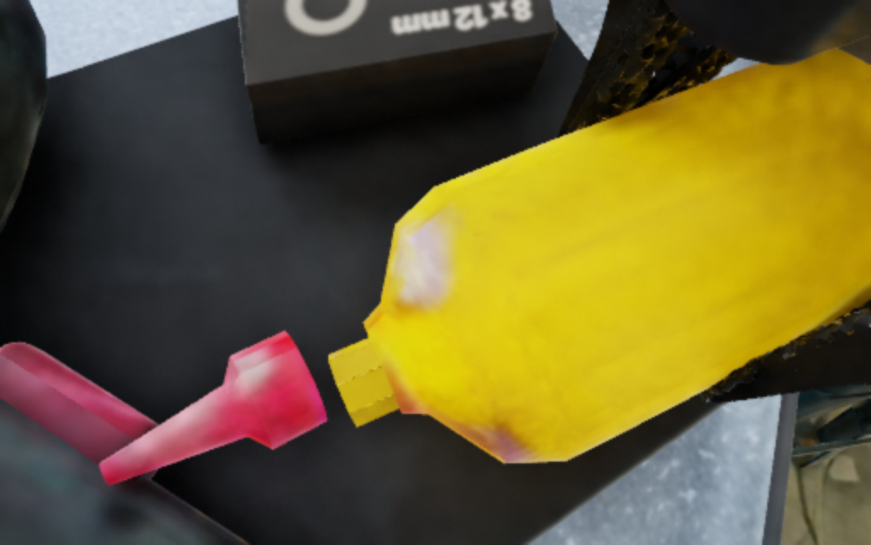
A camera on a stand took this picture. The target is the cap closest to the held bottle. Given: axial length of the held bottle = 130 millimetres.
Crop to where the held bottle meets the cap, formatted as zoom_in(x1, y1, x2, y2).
zoom_in(250, 225, 570, 545)
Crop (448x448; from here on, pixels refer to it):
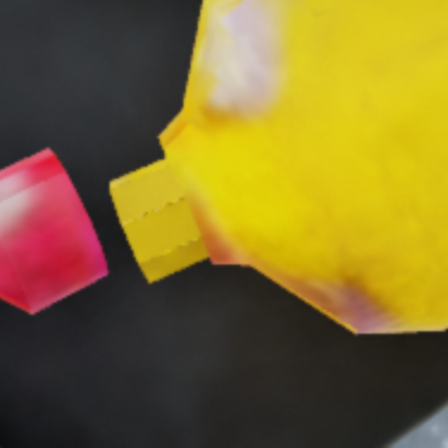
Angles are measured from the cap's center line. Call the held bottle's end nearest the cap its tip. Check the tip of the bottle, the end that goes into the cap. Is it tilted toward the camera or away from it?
Away from it
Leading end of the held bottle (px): (129, 231)
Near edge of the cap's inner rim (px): (82, 207)
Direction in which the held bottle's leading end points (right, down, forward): [-0.91, 0.38, -0.13]
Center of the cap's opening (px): (75, 212)
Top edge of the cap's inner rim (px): (51, 158)
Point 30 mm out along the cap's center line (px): (256, 128)
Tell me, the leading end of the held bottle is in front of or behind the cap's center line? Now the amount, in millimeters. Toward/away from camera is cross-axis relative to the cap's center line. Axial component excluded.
Unclear from this view: somewhere between 12.0 mm in front and 0.0 mm. A closer look or another angle would help.
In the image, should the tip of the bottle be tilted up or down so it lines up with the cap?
down
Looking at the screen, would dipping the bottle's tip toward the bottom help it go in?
Yes
